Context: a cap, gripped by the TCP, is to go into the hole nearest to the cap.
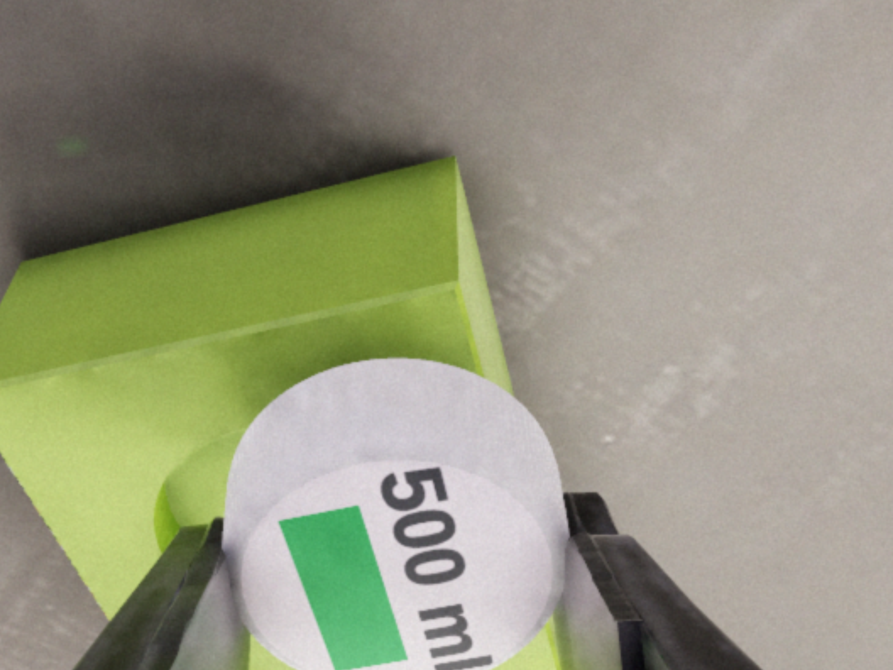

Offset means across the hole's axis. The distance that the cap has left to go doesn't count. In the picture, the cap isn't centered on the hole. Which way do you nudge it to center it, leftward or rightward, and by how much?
Leftward, 9.6 mm

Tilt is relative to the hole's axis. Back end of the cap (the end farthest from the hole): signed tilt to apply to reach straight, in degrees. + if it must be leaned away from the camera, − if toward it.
5°

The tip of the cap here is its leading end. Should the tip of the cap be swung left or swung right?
It should be swung right.

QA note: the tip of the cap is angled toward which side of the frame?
Left

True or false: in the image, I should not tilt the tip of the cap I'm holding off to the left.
True

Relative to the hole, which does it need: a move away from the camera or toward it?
away

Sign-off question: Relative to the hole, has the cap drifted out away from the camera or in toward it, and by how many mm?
In toward the camera, 20.8 mm

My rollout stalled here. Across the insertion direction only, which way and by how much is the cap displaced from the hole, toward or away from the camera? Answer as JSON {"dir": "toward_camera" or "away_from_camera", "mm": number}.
{"dir": "toward_camera", "mm": 20.8}
